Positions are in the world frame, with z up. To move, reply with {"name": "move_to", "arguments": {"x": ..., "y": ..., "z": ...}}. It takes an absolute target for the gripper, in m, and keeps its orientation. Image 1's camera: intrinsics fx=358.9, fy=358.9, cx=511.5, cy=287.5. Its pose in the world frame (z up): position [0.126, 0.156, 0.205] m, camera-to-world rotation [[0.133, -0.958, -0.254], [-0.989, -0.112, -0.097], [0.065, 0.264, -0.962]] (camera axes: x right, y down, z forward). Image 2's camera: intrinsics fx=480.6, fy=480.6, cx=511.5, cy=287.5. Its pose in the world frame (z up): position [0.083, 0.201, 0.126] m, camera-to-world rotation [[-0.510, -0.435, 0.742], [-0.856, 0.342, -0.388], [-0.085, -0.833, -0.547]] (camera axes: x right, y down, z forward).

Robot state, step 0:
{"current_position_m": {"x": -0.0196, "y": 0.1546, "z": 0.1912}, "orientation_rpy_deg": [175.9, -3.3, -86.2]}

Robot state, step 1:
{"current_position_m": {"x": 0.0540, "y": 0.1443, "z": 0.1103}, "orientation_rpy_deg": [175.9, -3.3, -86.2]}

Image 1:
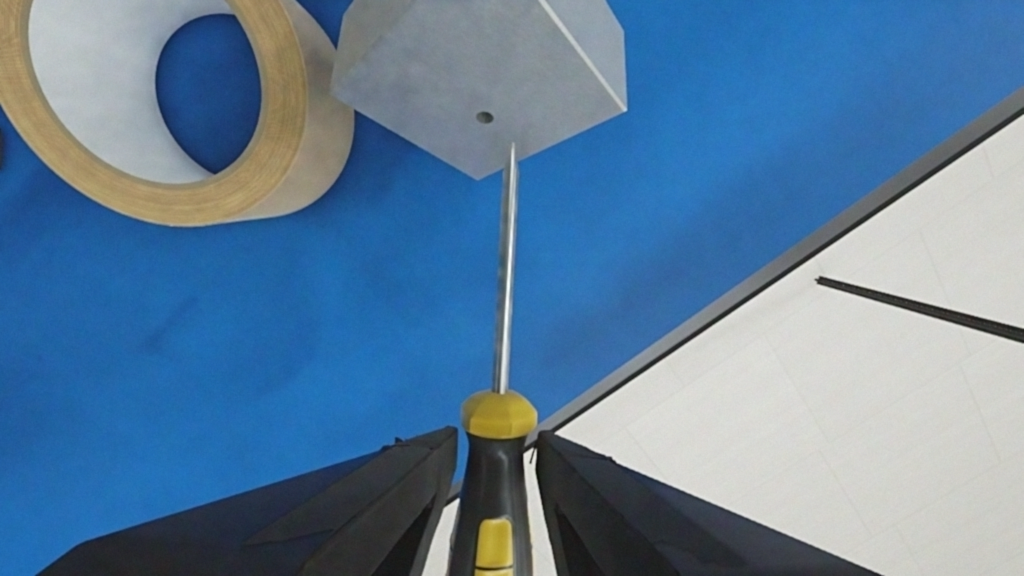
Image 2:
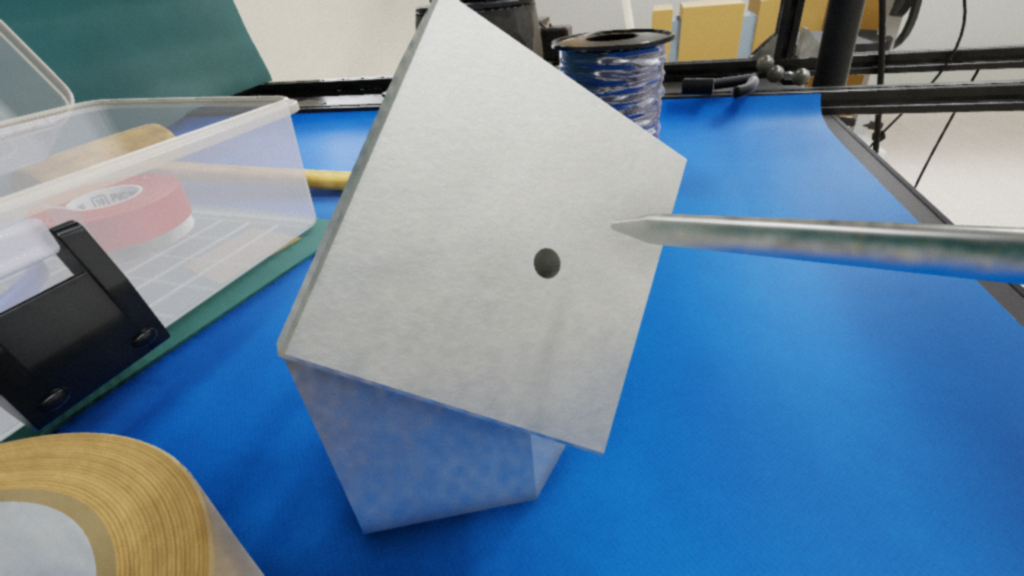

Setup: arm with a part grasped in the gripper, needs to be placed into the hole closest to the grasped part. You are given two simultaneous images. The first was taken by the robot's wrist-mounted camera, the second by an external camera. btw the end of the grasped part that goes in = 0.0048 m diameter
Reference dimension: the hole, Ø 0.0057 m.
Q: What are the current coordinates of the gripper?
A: {"x": 0.0540, "y": 0.1443, "z": 0.1103}
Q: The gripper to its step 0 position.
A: {"name": "move_to", "arguments": {"x": -0.0196, "y": 0.1546, "z": 0.1912}}
